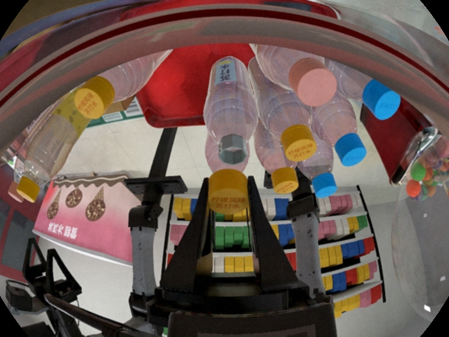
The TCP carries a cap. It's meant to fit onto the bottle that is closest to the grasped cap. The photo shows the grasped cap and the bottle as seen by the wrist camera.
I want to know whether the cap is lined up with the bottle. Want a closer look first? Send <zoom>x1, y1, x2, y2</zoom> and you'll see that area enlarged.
<zoom>160, 100, 280, 220</zoom>
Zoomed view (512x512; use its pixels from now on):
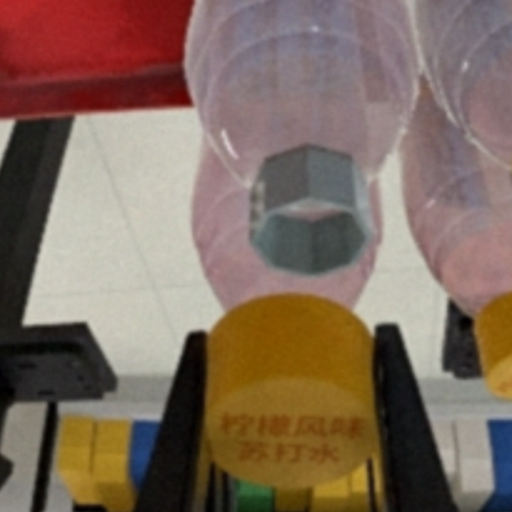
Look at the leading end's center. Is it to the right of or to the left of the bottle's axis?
Left
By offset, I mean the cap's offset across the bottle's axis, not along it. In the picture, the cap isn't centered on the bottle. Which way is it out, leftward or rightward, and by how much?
Leftward, 5 mm
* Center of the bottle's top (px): [311, 240]
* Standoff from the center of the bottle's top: 30 mm
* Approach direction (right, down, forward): [0.00, -0.80, 0.60]
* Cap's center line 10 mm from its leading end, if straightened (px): [290, 407]
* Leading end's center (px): [289, 358]
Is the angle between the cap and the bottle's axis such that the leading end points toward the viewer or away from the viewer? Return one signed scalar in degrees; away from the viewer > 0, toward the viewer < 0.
13.1
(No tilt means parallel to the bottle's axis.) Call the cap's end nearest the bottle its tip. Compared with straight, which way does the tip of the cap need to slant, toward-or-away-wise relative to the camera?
Toward the camera
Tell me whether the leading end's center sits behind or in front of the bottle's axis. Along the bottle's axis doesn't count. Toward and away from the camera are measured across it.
In front
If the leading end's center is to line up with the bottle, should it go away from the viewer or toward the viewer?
Away
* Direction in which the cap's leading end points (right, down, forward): [0.00, -0.65, 0.76]
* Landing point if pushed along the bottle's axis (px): [288, 233]
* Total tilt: 13.2°
